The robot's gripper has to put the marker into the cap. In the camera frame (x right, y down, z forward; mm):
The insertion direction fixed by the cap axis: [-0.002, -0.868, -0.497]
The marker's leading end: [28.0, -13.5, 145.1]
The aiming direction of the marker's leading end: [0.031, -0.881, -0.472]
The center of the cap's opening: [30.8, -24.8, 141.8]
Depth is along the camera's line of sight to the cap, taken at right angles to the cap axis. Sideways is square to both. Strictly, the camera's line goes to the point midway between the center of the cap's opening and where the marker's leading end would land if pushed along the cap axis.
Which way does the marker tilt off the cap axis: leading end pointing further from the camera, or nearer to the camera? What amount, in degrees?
2° further
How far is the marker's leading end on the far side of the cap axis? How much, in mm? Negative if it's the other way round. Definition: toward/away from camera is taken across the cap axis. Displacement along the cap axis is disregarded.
-3.3
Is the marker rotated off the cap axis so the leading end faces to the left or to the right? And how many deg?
2° right
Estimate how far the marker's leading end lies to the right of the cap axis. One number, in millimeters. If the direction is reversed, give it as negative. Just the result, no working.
-2.2
